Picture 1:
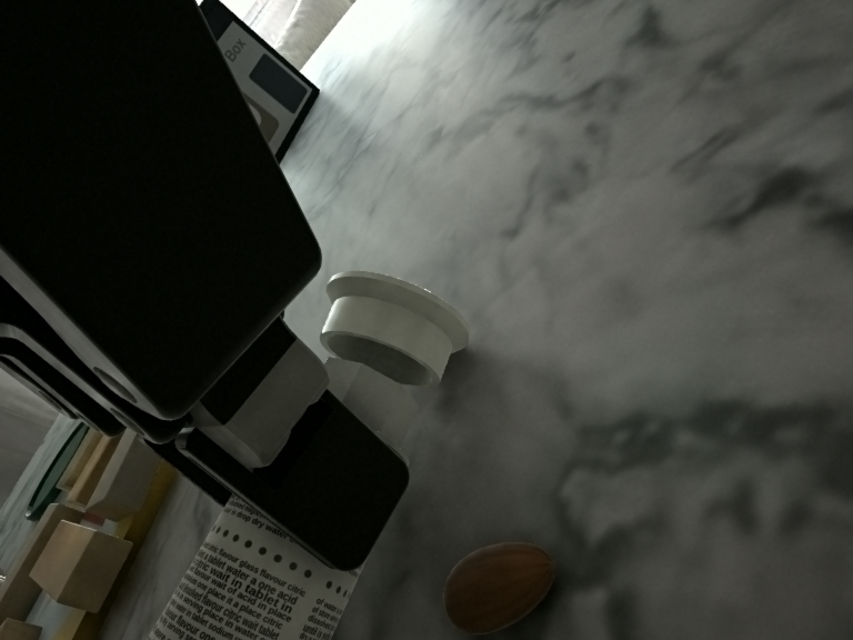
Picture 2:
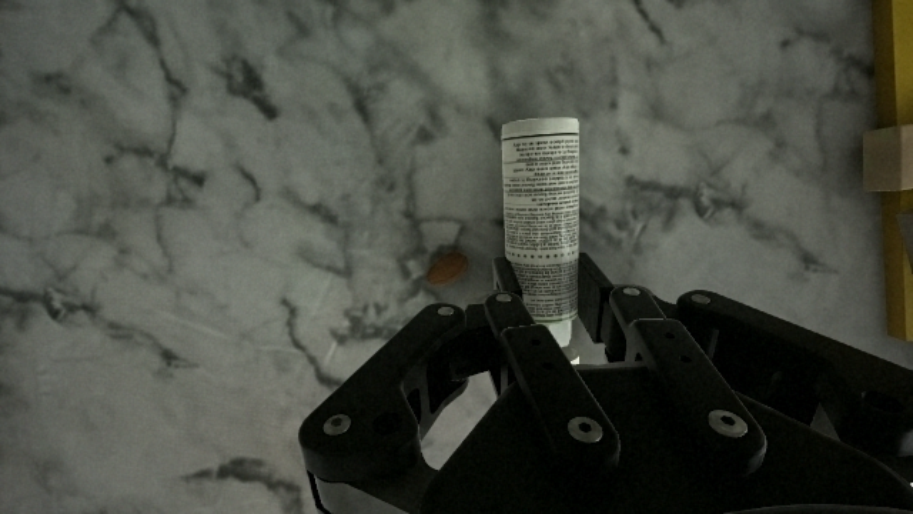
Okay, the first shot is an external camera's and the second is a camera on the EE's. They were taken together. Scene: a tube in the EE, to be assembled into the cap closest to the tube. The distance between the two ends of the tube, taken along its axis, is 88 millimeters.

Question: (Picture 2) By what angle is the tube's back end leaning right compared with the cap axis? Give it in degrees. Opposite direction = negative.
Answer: 0

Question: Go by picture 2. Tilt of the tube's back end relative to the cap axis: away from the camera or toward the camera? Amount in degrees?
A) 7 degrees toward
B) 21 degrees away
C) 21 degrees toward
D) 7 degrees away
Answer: A

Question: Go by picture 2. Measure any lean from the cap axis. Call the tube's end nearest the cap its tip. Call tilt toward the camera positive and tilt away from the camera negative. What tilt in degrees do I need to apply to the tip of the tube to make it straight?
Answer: +7°

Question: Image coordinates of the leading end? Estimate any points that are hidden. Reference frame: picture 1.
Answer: x=369, y=386

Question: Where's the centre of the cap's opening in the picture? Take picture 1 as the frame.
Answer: x=379, y=361

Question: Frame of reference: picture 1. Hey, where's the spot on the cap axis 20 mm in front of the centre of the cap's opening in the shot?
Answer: x=345, y=446

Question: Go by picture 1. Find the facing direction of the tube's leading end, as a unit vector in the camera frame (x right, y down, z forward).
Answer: [0.40, -0.80, 0.46]

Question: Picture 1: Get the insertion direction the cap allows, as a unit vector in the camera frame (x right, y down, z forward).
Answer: [0.32, -0.87, 0.37]

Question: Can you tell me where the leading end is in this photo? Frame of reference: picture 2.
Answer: x=543, y=338

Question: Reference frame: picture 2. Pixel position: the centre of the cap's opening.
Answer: x=544, y=352

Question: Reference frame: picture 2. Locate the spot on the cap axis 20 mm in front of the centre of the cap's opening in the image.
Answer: x=543, y=306

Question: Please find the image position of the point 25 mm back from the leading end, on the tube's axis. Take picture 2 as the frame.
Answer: x=542, y=281

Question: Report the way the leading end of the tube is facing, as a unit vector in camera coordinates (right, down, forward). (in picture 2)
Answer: [0.06, 0.97, 0.22]

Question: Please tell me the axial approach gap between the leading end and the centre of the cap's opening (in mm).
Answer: 6.3 mm

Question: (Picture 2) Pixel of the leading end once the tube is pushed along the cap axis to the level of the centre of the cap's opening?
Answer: x=543, y=352

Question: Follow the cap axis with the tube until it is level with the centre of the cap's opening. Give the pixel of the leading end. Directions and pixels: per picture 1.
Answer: x=379, y=361
